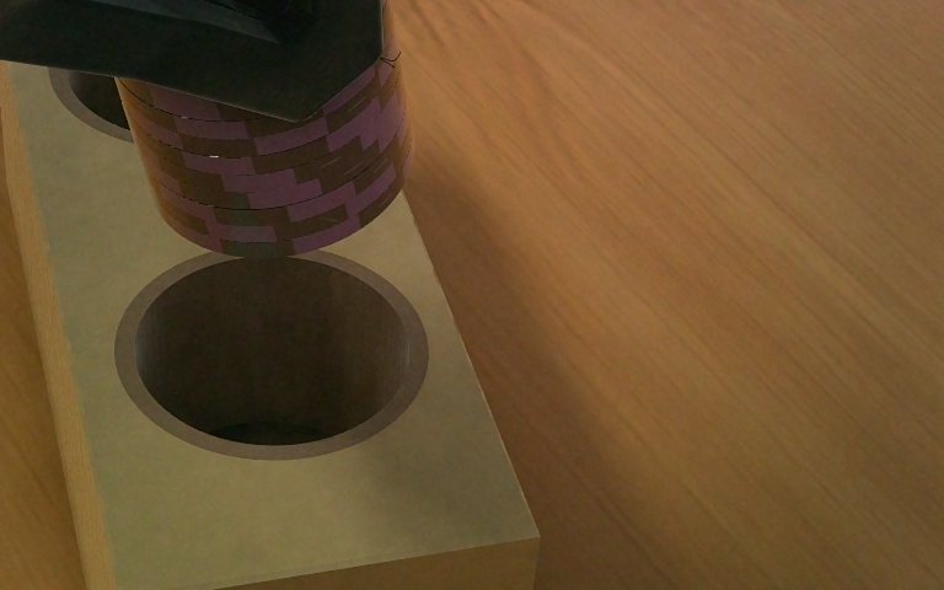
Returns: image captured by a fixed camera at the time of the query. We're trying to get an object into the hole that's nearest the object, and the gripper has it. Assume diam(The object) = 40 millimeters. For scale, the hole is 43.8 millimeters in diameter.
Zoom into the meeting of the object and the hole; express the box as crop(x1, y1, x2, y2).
crop(30, 60, 560, 590)
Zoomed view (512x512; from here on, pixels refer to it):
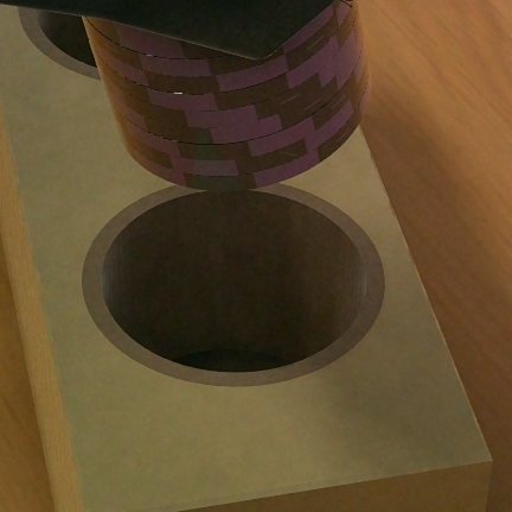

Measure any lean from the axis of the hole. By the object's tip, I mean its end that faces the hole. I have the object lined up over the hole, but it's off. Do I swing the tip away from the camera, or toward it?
Toward the camera.

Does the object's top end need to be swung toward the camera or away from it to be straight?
The top end needs to be swung away from the camera.
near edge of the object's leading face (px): [243, 191]
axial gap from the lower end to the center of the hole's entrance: 38 mm
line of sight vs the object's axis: 45.5°

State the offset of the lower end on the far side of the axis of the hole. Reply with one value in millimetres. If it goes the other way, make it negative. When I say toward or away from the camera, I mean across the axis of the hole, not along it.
0
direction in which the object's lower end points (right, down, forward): [0.10, 0.65, 0.75]
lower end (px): [242, 94]
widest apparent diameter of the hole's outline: 265 px
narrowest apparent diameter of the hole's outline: 182 px

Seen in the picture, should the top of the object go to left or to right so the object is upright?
right
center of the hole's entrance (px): [234, 276]
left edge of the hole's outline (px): [100, 273]
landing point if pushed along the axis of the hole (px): [237, 275]
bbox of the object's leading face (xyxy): [115, 4, 371, 192]
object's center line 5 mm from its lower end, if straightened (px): [243, 68]
